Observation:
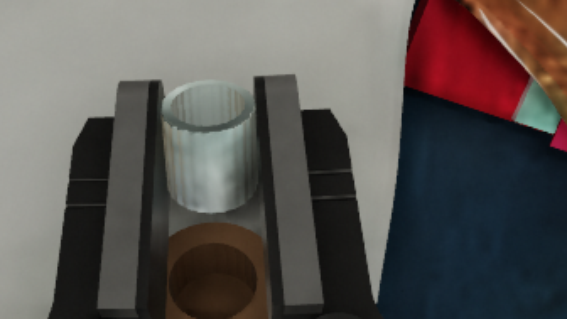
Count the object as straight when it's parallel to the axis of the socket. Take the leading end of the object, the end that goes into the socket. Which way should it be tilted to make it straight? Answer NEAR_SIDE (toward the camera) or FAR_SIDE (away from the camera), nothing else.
FAR_SIDE

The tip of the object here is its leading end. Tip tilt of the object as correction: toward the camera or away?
As correction, the tip should be tilted 9° away from the camera.

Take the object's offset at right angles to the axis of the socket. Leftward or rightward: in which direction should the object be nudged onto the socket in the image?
Leftward

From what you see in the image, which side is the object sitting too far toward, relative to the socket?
The right

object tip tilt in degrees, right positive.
-2

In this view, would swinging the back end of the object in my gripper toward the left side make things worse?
No

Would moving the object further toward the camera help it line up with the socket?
Yes

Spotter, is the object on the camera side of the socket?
No
